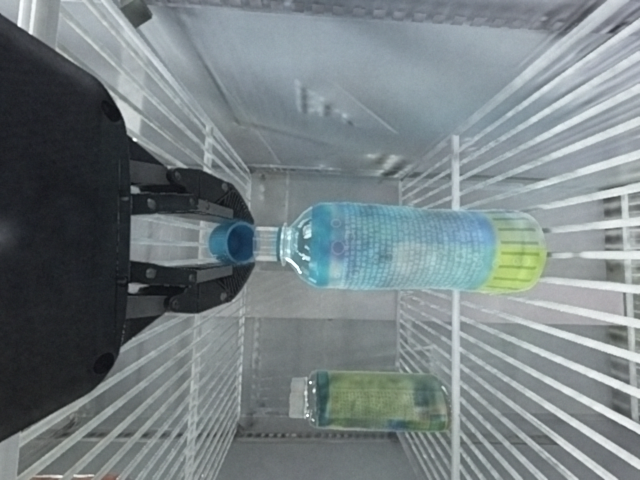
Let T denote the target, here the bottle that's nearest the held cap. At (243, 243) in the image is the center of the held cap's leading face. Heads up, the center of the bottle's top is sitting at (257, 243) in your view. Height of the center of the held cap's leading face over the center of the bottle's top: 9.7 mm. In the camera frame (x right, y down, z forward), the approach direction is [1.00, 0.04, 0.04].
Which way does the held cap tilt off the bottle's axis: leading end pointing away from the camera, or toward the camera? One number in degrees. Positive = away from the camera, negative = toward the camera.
-32

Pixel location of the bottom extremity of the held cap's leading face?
(242, 264)

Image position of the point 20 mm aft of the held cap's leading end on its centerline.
(225, 243)

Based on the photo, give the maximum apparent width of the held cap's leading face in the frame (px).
42 px

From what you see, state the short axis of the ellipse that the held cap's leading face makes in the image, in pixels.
34 px

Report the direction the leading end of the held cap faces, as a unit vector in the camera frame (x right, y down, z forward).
[0.87, 0.00, -0.50]

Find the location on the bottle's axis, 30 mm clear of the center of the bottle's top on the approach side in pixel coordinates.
(217, 241)

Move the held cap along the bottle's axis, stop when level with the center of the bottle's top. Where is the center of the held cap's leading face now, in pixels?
(256, 243)

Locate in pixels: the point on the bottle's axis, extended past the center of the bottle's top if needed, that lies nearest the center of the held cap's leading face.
(244, 242)
